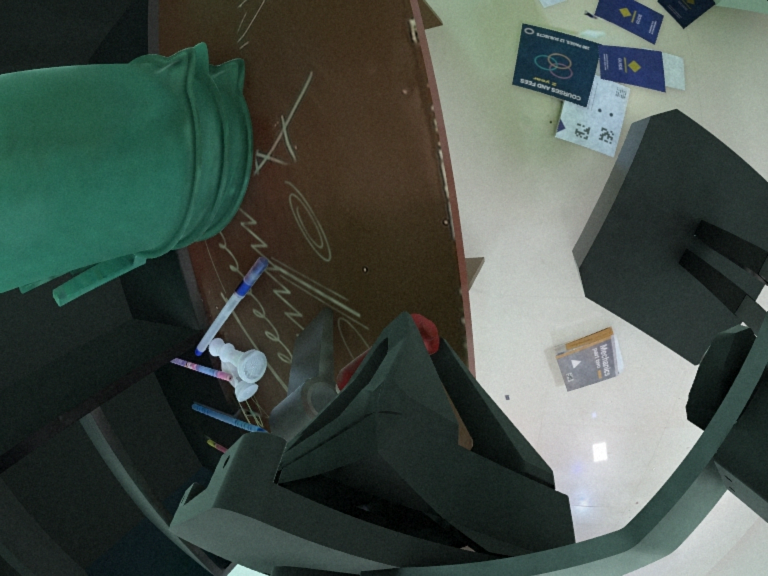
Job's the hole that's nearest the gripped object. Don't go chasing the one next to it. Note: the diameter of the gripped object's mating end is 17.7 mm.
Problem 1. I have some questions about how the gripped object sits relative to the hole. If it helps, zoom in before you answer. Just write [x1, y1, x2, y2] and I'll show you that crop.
[280, 330, 380, 430]
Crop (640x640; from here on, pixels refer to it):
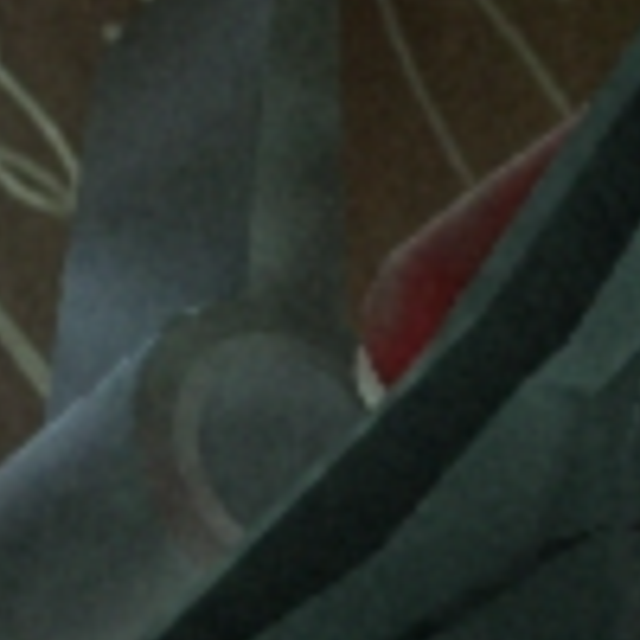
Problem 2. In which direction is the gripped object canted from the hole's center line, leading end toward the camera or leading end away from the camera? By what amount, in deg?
away, 2.8°
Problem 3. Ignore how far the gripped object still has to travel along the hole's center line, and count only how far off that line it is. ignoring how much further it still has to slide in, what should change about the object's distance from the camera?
make it closer
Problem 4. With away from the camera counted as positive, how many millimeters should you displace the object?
-4 mm
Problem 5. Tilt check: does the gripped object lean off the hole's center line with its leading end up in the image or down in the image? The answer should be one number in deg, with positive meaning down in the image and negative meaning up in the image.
-1.0
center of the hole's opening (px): (294, 457)
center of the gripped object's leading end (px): (398, 380)
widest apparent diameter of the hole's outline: 221 px
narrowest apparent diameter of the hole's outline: 170 px
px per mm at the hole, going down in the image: 11.7
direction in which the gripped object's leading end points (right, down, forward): [-0.60, 0.55, 0.58]
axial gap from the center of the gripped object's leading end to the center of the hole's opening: 13 mm
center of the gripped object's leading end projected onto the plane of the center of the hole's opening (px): (320, 435)
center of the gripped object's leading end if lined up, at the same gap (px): (372, 402)
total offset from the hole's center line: 4 mm
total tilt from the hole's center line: 2.9°
